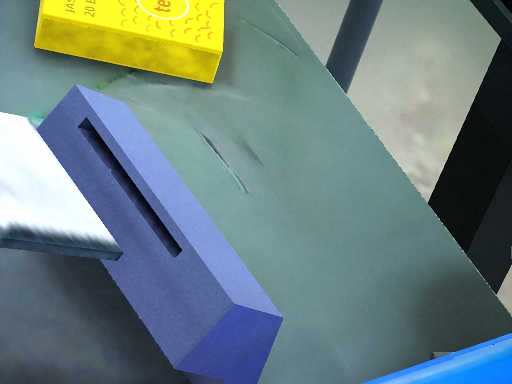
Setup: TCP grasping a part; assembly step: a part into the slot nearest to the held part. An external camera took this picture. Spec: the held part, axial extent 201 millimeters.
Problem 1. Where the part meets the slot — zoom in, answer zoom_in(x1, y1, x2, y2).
zoom_in(0, 40, 290, 330)
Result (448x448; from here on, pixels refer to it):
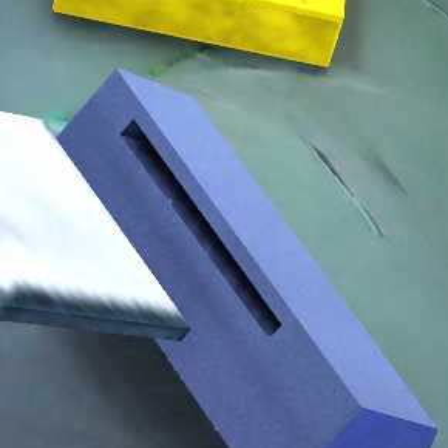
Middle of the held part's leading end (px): (109, 228)
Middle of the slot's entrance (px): (198, 226)
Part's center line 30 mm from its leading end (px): (25, 215)
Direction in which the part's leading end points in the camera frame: [0.61, 0.11, 0.78]
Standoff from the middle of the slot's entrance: 0.0196 m
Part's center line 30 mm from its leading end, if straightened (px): (32, 203)
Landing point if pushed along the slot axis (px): (156, 244)
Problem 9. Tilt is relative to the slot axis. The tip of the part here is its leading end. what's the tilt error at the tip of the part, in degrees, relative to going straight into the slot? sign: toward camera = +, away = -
+2°
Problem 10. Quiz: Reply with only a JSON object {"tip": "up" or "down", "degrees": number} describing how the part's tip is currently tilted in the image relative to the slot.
{"tip": "up", "degrees": 7}
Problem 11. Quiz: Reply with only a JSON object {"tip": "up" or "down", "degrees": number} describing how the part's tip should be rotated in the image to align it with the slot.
{"tip": "down", "degrees": 7}
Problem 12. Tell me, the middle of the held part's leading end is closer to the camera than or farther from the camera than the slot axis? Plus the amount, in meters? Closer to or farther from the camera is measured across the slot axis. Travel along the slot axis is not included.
Farther, 0.0115 m
